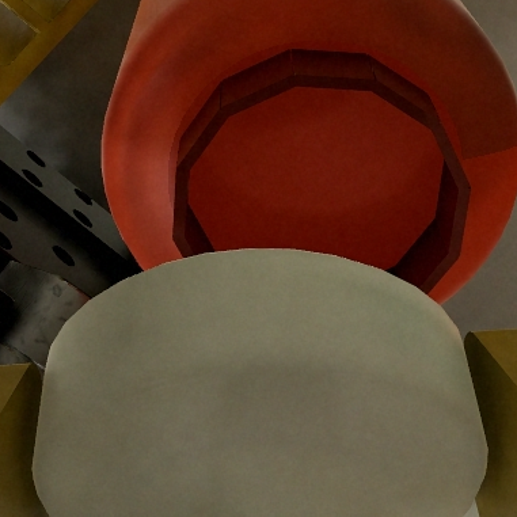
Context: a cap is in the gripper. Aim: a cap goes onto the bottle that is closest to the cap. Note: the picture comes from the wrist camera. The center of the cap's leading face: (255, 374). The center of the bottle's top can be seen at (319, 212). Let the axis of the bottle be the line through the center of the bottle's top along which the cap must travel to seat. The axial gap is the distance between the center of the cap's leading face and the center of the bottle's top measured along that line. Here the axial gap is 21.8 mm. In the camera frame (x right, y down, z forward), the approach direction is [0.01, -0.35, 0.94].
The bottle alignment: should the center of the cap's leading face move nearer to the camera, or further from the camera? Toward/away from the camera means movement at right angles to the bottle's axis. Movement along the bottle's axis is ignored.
Nearer

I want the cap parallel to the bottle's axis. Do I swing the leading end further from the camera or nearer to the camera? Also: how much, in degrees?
Further, 21 degrees

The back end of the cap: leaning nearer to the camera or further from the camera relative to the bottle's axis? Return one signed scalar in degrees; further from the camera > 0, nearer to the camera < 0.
21

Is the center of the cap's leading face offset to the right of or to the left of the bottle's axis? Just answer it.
Left

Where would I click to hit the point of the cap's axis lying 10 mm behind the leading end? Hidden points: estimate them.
(259, 471)

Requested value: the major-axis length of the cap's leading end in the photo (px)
417 px

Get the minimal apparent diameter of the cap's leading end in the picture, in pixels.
237 px

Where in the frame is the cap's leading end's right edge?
(464, 359)

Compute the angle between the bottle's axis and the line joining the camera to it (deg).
28 degrees

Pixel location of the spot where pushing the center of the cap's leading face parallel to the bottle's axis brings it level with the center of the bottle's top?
(253, 259)

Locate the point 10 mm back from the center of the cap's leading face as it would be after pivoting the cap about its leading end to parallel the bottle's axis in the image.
(257, 444)

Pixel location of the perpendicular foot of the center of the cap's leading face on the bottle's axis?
(336, 320)

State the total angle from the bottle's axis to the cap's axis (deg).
21 degrees
